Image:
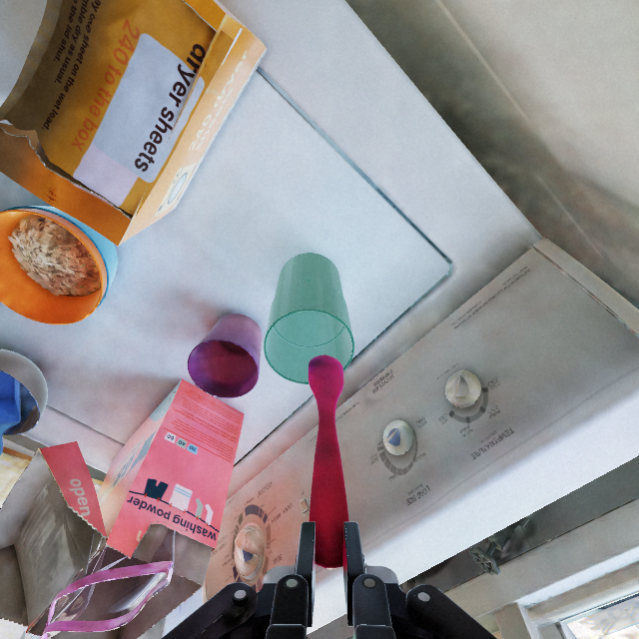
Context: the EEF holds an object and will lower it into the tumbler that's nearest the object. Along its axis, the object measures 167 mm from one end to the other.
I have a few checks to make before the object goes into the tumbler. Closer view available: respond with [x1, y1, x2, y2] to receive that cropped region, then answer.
[200, 250, 400, 450]
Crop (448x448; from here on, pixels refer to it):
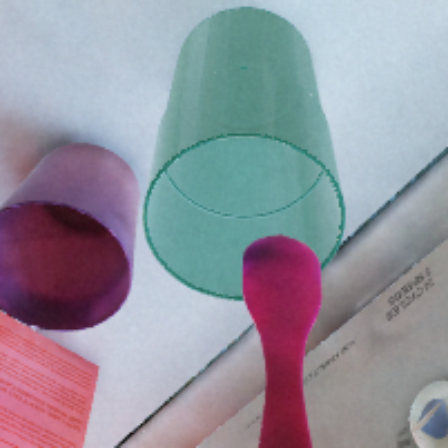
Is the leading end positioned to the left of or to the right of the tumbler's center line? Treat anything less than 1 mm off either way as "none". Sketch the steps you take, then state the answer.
Leading end at [280, 237], tumbler at [244, 222]
Gap along the axis ≈ 10.8 mm
Pushed straight in, it lands at [280, 220]
Its miss has a component of 35.8 px right
Scale that way ≈ 2.62 px/mm
Offset = 35.8 / 2.62 = 13.7 mm
So: right
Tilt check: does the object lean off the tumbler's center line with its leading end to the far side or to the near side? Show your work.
Leading end at [280, 237]
50 mm back along its center line: [283, 325]
If it were straight, that would be at [285, 329]
The difference has a component of 3.9 px to the near side
At about 2.38 px/mm, that's 3.9 / 2.38 = 1.6 mm
Its back end leans asin(1.6 / 50) = 2° that way, so its leading end points to the far side
So: far side
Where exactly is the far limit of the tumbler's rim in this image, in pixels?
[246, 297]
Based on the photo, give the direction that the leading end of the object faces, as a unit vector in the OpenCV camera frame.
[0.00, -0.48, 0.88]
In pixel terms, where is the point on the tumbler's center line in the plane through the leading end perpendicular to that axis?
[244, 238]
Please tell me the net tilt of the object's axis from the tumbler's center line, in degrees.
2 degrees
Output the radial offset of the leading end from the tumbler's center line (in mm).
13.7 mm
